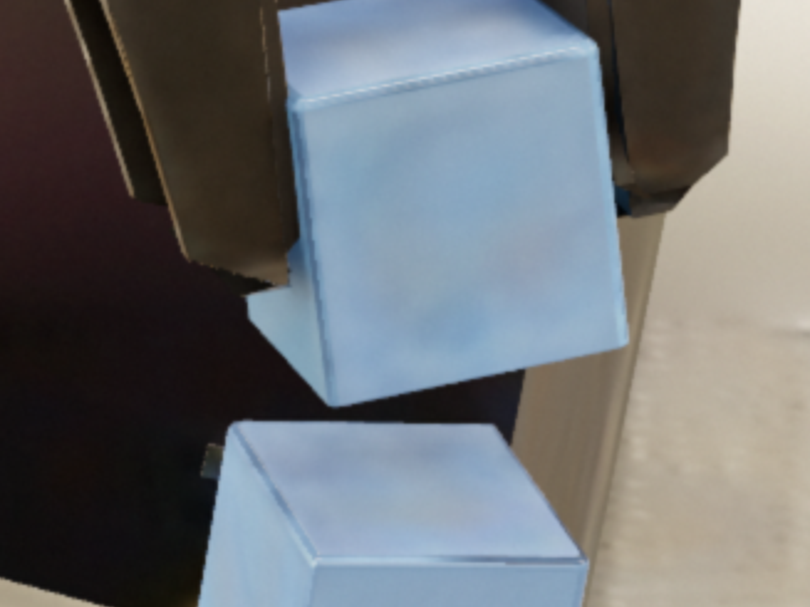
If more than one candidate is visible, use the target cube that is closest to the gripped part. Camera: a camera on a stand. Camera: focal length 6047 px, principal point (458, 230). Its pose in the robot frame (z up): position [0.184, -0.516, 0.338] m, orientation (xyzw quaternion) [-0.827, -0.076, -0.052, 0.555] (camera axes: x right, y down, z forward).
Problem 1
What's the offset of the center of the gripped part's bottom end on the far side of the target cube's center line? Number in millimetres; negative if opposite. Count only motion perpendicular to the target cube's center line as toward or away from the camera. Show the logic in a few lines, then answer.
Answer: Leading end at (436, 330), target cube at (408, 488)
Gap along the axis ≈ 16.3 mm
Pushed straight on, it lands at (407, 485)
Its miss has a component of 1.9 px away from the camera
Scale that way ≈ 4.41 px/mm
Offset = 1.9 / 4.41 = 0.4 mm
Answer: 0.4

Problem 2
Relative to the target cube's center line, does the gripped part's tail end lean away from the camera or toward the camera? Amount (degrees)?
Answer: 3 degrees away

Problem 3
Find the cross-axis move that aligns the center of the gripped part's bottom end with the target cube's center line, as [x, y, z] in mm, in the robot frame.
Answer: [0.1, -0.4, 0.0]

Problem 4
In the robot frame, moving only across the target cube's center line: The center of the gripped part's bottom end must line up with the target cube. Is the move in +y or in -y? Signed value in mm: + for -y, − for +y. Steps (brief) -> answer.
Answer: Move right ≈ 0.1 mm, along [1.00, 0.00, 0.00]
Move away from the camera ≈ -0.4 mm, along [0.00, 1.00, 0.00]
y: 0.1 × 0.0 + -0.4 × 1.0 = -0.4 mm
Answer: 0.4

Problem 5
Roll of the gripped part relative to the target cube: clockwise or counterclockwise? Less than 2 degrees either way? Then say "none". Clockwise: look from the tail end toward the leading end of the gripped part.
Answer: none

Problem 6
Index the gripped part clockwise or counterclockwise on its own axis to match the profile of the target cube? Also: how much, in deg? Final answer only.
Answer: 1 degree counterclockwise

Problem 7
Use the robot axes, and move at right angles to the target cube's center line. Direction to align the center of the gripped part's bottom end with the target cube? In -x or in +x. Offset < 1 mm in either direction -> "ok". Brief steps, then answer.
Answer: Move right ≈ 0.1 mm, along [1.00, 0.00, 0.00]
Move away from the camera ≈ -0.4 mm, along [0.00, 1.00, 0.00]
x: 0.1 × 1.0 + -0.4 × 0.0 = 0.1 mm
Answer: ok

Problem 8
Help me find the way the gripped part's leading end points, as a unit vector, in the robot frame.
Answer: [0.28, -0.05, -0.96]

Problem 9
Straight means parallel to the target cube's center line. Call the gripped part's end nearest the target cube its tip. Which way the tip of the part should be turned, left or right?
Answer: It should be turned to the left.

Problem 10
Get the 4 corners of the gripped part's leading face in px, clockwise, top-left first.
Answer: (245, 316), (536, 256), (634, 346), (330, 409)

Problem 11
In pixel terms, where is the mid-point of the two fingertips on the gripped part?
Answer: (427, 214)

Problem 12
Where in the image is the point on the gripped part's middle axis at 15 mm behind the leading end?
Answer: (419, 179)

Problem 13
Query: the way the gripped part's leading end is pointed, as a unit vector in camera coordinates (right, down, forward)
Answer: [0.11, 0.94, 0.32]
